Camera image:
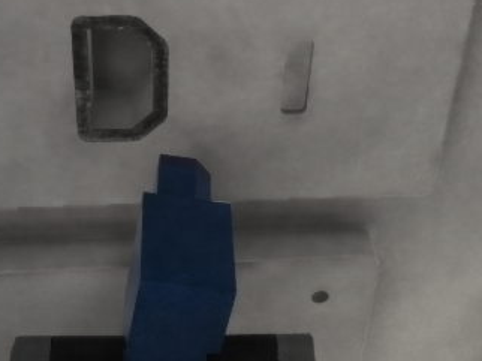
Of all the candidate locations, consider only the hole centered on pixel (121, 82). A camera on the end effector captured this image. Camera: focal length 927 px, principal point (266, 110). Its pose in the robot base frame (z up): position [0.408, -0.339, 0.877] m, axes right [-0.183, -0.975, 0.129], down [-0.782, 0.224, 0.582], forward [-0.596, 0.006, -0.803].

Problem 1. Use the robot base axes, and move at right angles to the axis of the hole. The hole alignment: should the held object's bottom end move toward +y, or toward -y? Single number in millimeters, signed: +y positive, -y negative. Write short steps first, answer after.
Move to the right ≈ -7.8 mm, along [-0.22, -0.98, 0.00]
Move away from the viewer ≈ -13.6 mm, along [-0.98, 0.22, 0.00]
y: -7.8 × -0.98 + -13.6 × 0.22 = 4.7 mm
=> +4.7

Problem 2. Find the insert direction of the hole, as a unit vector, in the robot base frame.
[0.00, 0.00, -1.00]

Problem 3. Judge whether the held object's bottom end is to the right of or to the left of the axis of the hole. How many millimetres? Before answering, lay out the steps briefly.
Leading end at (177, 201), hole at (121, 82)
Gap along the axis ≈ 13.2 mm
Pushed straight in, it lands at (173, 148)
Its miss has a component of 48.9 px to the right
Scale that way ≈ 6.31 px/mm
Offset = 48.9 / 6.31 = 7.7 mm
=> right, 7.7 mm

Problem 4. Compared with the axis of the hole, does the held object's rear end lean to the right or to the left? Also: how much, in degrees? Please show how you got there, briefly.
Leading end at (177, 201)
20 mm back along its center line: (172, 300)
If it were straight, that would be at (185, 298)
The difference has a component of 12.8 px to the left
At about 7.4 px/mm, that's 12.8 / 7.4 = 1.7 mm
Its rear end leans asin(1.7 / 20) = 5° that way, so its leading end points to the right
=> left, 5°

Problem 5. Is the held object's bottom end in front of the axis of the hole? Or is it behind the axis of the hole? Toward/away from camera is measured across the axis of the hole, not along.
behind

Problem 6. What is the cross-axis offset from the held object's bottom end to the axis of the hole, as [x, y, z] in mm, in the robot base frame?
[15.0, 4.6, 0.0]
